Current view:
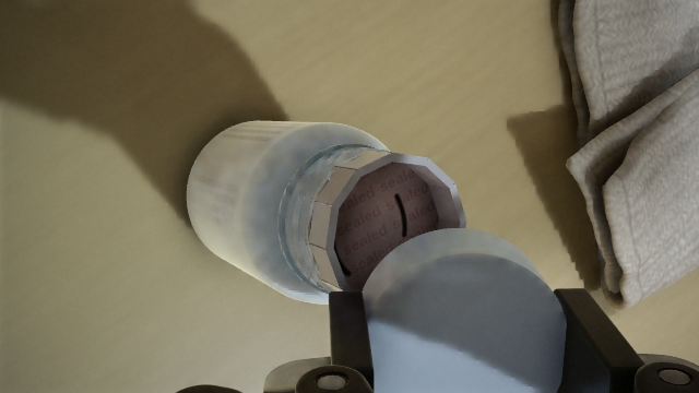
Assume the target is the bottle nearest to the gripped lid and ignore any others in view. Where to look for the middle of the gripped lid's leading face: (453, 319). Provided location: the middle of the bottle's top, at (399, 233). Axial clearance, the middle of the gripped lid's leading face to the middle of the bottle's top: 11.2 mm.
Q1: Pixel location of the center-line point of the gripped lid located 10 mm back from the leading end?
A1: (460, 339)

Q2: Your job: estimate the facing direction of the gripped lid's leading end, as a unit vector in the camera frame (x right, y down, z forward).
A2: [-0.02, -0.27, 0.96]

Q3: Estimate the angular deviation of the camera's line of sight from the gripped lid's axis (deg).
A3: 26

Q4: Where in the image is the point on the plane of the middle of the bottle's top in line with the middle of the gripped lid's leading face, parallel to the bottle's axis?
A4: (426, 308)

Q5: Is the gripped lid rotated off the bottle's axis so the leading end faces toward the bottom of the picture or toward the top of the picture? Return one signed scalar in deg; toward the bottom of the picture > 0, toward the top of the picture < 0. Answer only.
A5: -18

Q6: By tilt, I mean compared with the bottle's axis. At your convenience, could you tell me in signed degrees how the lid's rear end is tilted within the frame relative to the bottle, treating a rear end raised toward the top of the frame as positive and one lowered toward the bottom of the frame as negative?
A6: -18°

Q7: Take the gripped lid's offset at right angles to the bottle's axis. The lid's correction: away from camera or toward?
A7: Toward the camera.

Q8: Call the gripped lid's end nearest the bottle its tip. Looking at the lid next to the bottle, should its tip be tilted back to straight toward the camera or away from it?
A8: Its tip should be tilted back toward the camera.
